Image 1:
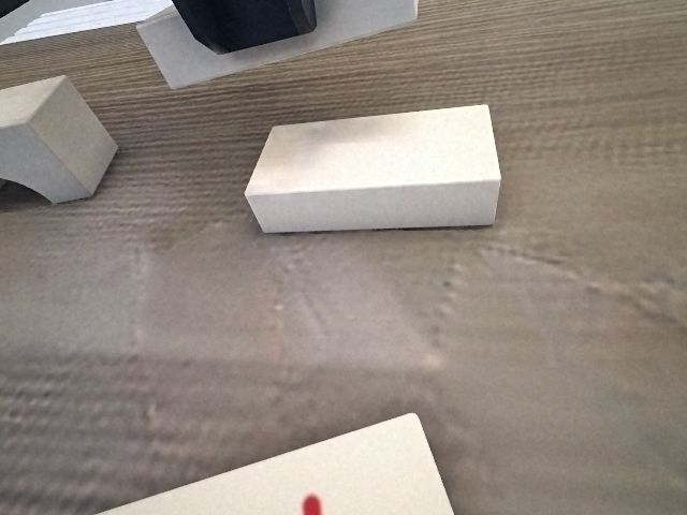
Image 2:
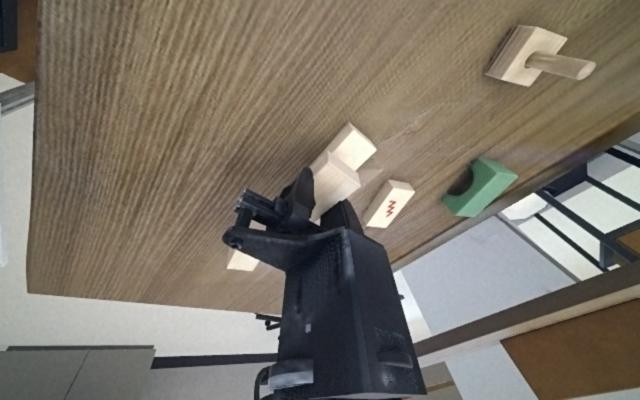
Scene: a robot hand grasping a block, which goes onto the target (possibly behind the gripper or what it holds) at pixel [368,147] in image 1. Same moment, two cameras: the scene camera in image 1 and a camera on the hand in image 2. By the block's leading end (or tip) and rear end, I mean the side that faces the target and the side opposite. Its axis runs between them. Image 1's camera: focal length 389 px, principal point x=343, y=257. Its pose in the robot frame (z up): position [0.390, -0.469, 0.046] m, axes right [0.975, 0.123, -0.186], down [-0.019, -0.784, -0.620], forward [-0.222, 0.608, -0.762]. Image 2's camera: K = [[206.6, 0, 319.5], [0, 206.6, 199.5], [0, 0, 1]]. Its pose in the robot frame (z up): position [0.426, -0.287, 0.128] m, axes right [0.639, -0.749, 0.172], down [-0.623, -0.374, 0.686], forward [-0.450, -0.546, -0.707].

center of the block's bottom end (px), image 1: x=296, y=39
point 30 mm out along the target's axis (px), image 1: x=347, y=19
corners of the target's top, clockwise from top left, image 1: x=270, y=124, x=489, y=102, x=504, y=179, x=241, y=195
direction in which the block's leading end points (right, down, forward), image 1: [0.28, 0.70, 0.65]
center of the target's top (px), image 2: x=340, y=167
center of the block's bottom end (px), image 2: x=316, y=187
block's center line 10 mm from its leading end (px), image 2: x=316, y=196
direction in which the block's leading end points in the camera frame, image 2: [-0.01, -0.70, 0.71]
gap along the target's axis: 21 mm
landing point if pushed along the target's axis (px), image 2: x=312, y=171
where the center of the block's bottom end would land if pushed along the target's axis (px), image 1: x=317, y=115
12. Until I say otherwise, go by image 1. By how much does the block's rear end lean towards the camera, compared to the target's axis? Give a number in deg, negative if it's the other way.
-8
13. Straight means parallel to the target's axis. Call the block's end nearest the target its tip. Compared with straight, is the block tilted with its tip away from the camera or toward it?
It's tilted with its tip toward the camera.
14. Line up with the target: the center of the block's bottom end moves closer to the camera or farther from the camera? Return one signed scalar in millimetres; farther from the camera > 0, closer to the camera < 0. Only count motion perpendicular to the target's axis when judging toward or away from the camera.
-21
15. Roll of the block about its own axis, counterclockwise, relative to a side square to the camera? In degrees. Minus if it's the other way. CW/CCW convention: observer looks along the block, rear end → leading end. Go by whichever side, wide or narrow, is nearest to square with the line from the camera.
-18
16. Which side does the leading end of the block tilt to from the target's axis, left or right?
right
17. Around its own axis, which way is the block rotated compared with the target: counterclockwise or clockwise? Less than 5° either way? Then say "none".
none
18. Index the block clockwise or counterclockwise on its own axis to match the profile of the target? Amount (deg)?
0°
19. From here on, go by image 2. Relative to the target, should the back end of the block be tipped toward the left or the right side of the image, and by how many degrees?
Toward the right side, 9 degrees
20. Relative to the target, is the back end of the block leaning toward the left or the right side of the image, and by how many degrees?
Toward the left side, 9 degrees
